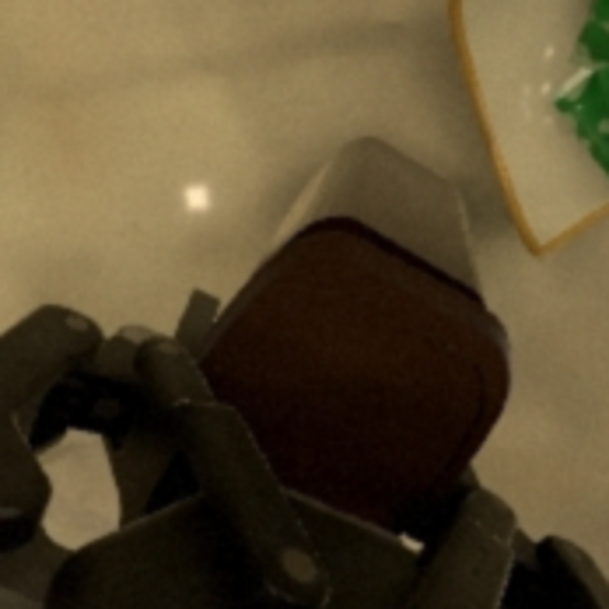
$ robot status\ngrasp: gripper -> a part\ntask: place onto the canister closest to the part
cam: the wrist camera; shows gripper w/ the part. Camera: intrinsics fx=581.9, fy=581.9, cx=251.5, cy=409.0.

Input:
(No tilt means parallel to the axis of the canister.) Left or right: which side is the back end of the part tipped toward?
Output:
Right
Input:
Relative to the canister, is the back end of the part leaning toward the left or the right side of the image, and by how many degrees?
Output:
Toward the right side, 6 degrees
